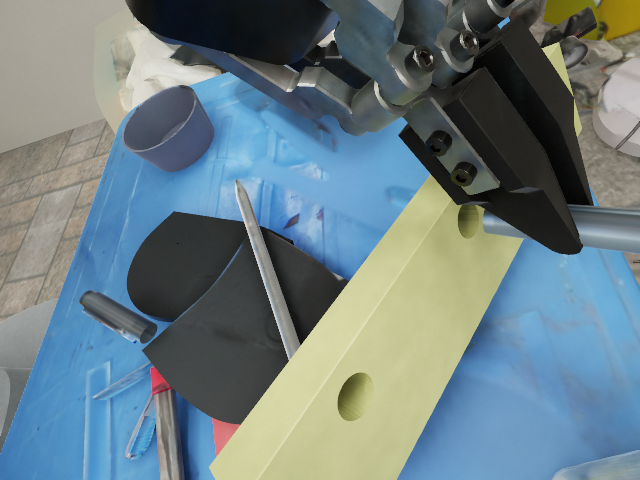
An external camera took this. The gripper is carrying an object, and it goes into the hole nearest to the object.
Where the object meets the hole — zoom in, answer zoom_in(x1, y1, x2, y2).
zoom_in(380, 80, 640, 340)
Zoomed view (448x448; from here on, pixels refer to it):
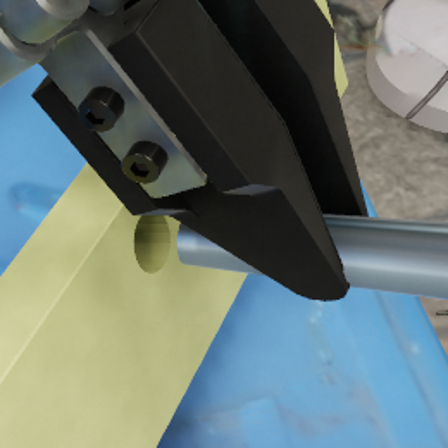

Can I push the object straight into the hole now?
Not yet. Tilt the object's rear end 7 degrees up in the image and 6 degrees toward the camera, pivoting on its leading end. Shift the object 1.1 mm down in the image and 4.0 mm away from the camera. Then slide it straight in.

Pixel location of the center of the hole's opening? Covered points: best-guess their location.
x=152, y=241

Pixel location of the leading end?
x=190, y=235

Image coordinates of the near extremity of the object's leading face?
x=177, y=236

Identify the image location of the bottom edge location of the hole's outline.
x=152, y=273

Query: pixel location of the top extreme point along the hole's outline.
x=153, y=208

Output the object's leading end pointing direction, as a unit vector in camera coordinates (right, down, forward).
[-0.65, -0.15, 0.75]

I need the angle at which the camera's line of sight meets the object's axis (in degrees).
67

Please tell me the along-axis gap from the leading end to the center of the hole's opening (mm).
10.5

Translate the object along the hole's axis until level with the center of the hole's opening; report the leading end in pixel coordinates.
x=141, y=236

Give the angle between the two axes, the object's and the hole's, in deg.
9
